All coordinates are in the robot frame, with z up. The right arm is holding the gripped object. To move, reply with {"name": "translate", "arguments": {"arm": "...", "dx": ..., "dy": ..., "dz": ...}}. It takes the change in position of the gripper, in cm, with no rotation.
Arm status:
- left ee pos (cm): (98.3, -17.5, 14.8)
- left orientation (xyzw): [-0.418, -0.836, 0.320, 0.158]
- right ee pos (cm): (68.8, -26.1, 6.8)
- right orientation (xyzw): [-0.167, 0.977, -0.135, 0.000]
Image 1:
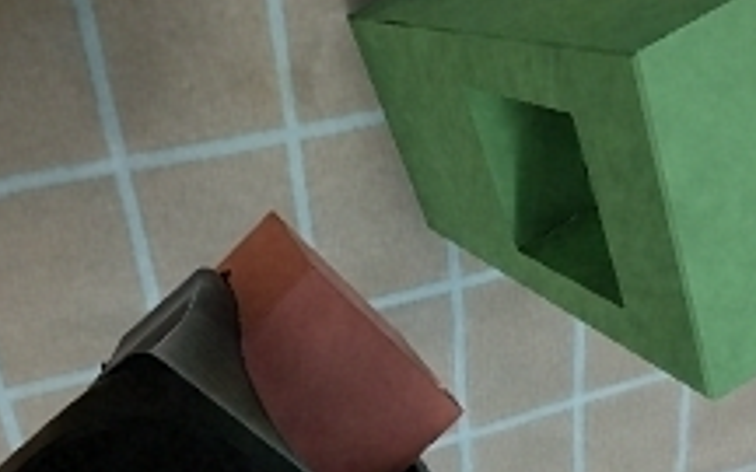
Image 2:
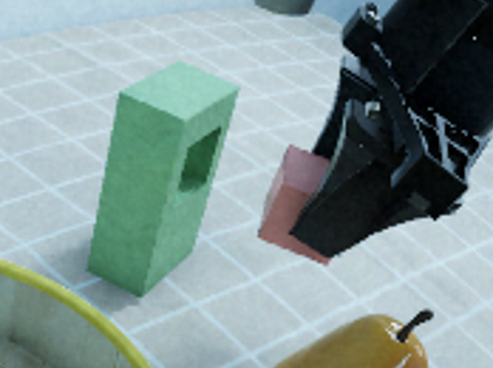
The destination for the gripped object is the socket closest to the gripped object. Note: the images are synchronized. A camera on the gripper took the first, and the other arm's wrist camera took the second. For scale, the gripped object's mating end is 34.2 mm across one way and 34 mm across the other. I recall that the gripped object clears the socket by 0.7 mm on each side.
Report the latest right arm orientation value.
[-0.167, 0.977, -0.135, 0.000]
